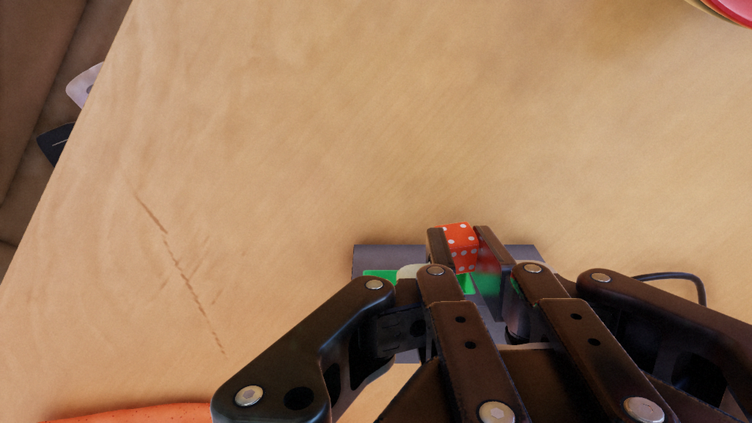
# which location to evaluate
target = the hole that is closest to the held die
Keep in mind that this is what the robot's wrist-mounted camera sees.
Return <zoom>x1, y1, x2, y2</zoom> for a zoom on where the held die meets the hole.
<zoom>390, 200, 520, 330</zoom>
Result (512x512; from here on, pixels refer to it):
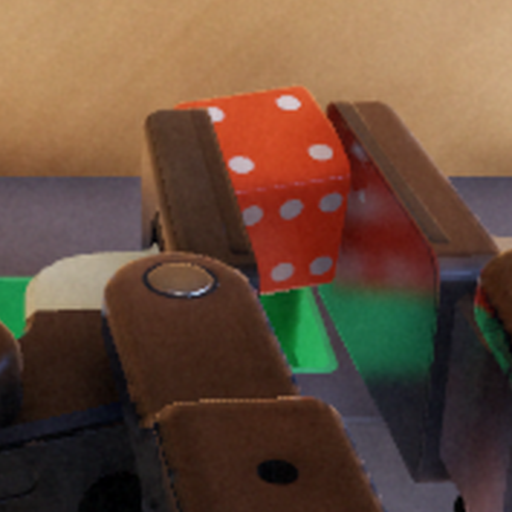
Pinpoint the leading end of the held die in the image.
[251, 248]
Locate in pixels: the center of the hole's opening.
[243, 322]
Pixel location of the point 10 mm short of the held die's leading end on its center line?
[260, 174]
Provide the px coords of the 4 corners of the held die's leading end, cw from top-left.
[158, 212], [291, 191], [349, 285], [207, 310]
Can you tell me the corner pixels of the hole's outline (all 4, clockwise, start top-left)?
[162, 280], [301, 280], [331, 368], [181, 368]
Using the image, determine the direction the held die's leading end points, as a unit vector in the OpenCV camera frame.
[0.02, 0.82, 0.58]
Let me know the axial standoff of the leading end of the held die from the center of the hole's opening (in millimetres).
12 mm
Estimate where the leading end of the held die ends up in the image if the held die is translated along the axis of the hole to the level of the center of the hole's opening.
[241, 340]
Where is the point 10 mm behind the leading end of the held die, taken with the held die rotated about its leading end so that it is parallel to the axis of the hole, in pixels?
[259, 166]
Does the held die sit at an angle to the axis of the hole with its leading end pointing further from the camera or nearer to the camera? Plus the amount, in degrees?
Further, 8°
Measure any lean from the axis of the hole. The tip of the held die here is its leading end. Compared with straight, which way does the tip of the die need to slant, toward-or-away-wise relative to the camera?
Toward the camera
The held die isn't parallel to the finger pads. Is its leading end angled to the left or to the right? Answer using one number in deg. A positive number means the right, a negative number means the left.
0
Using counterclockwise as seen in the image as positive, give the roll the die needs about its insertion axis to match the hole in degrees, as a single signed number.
-12
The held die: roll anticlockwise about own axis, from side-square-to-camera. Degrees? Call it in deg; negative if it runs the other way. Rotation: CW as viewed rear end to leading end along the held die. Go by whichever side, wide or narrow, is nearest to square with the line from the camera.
26
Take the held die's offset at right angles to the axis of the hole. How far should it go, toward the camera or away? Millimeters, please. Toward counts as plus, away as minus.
-3 mm
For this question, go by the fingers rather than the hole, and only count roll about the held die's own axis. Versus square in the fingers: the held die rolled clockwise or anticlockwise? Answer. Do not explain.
Anticlockwise
